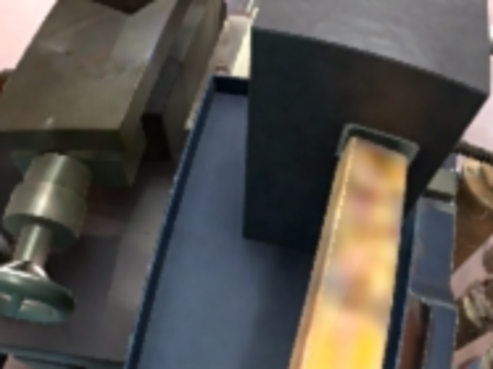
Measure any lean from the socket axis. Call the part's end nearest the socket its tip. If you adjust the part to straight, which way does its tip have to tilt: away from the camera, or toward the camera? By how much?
Toward the camera, 8 degrees

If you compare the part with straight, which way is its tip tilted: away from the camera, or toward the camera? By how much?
Away from the camera, 8 degrees
